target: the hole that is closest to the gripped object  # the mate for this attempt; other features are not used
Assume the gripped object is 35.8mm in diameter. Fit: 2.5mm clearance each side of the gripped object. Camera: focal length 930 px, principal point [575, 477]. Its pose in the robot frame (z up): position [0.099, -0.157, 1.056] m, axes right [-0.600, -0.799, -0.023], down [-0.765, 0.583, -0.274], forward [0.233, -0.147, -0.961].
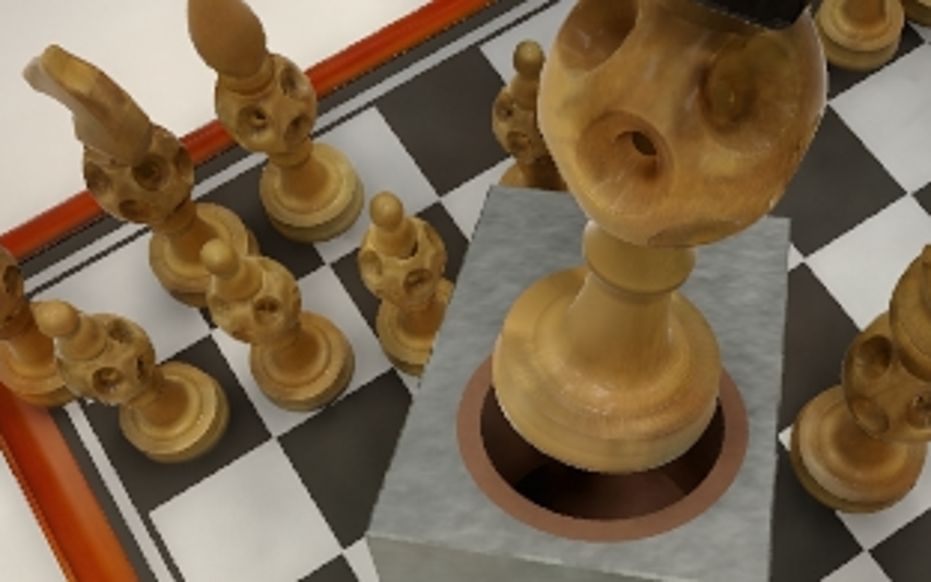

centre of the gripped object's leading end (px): [603, 382]
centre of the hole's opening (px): [602, 418]
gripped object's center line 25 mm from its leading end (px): [633, 271]
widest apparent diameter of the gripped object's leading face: 223 px
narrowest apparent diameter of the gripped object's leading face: 175 px
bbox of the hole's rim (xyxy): [480, 331, 724, 520]
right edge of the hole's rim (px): [724, 423]
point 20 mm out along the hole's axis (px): [606, 334]
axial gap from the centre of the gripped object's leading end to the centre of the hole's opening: 9 mm
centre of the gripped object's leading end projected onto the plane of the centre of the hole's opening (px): [602, 419]
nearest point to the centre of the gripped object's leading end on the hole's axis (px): [604, 380]
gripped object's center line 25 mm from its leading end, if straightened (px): [609, 260]
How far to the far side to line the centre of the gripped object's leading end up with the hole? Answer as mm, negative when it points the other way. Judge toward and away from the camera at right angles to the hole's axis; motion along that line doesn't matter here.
0
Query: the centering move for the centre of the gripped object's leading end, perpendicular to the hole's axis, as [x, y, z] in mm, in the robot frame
[0.2, -0.2, -0.1]
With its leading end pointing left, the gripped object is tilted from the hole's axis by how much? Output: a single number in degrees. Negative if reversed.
8
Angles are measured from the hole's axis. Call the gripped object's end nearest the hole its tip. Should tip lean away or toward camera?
toward
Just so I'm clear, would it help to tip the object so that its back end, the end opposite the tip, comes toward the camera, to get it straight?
No
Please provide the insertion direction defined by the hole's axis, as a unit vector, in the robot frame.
[-0.25, 0.22, -0.94]
